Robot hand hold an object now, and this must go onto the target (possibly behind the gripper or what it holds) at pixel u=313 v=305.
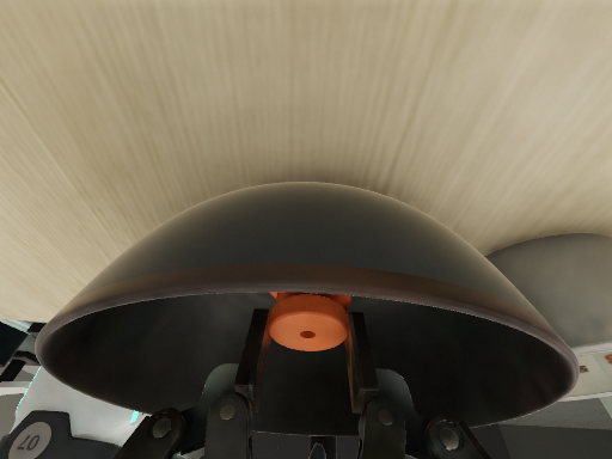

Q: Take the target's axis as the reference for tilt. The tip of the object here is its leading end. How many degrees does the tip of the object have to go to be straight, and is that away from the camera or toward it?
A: 3.9°, toward the camera
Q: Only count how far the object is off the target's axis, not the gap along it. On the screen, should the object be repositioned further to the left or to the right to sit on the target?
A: It should be repositioned further to the right.
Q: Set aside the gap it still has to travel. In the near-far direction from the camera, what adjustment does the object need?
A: Move it nearer the camera.
